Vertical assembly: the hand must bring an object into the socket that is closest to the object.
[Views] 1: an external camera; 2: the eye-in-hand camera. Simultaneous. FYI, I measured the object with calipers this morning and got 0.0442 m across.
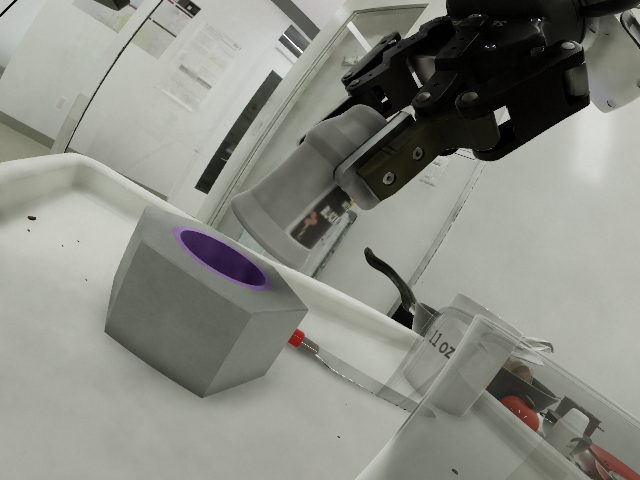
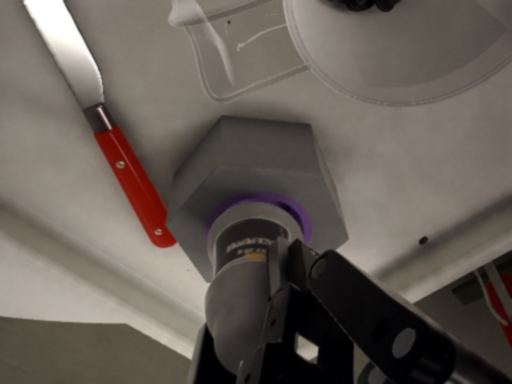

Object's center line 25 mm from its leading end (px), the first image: (305, 195)
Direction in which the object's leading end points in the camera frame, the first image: [-0.72, 0.69, 0.10]
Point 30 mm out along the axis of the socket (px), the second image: (260, 277)
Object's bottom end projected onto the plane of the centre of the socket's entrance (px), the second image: (254, 215)
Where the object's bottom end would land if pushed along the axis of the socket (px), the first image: (243, 271)
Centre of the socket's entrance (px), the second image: (258, 233)

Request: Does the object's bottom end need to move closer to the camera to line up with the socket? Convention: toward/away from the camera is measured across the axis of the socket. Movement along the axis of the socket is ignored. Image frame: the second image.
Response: No

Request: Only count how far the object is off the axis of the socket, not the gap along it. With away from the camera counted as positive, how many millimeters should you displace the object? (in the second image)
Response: 12 mm
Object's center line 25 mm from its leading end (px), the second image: (255, 274)

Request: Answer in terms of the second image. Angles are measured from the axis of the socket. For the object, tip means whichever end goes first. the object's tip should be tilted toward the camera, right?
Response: yes

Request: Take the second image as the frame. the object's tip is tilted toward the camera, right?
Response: no
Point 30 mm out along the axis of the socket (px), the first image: (256, 201)
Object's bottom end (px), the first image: (265, 234)
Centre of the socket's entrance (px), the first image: (223, 256)
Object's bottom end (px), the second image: (255, 244)

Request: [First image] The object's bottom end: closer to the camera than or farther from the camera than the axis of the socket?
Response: Closer

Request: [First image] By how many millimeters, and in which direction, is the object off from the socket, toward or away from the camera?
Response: 3 mm toward the camera

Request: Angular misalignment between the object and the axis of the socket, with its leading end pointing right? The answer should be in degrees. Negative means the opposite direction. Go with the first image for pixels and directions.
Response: -13
